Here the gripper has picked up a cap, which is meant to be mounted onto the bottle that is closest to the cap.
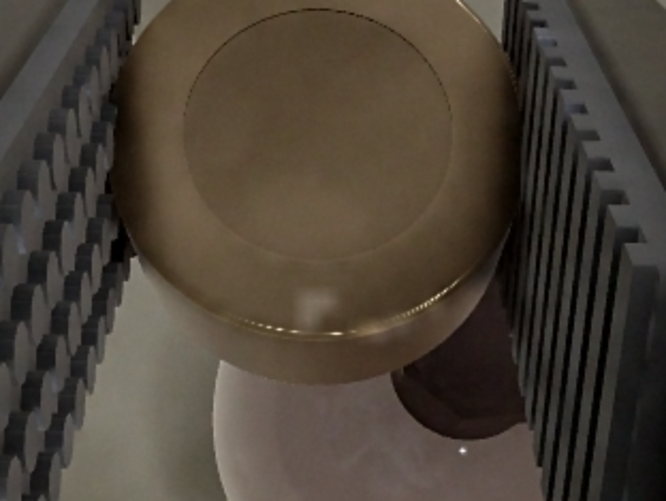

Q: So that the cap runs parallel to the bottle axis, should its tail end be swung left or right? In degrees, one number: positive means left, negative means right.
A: 0
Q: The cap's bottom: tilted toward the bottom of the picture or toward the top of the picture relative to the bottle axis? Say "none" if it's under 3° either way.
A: Down
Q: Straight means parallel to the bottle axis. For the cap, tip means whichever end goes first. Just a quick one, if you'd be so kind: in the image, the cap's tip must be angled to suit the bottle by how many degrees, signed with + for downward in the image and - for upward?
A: -4°
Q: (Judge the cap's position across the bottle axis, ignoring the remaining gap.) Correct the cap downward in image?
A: No
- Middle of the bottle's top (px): (489, 326)
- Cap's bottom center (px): (319, 207)
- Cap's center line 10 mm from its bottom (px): (318, 157)
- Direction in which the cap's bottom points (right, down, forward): [-0.02, 0.24, 0.97]
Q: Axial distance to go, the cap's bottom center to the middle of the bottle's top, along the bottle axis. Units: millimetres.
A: Can't tell exactly when looking along the axis: about 55 to 73 mm. A look from the side would settle it.
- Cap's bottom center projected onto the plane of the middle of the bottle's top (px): (321, 342)
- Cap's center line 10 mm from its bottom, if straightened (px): (318, 167)
